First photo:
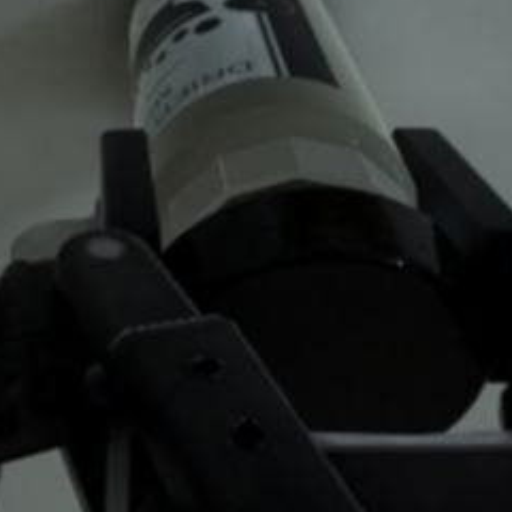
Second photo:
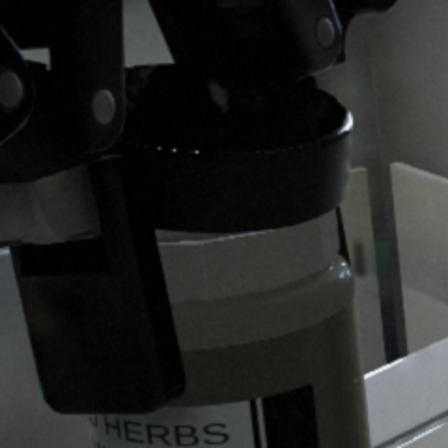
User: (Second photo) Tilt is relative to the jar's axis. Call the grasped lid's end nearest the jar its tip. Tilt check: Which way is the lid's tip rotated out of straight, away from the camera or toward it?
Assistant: The tip is rotated 6° away from the camera.
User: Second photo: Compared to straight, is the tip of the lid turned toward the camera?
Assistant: No
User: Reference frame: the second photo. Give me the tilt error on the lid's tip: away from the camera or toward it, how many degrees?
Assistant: Away from the camera, 6°
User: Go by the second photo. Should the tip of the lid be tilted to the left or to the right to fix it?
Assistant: The tip should be tilted to the right.
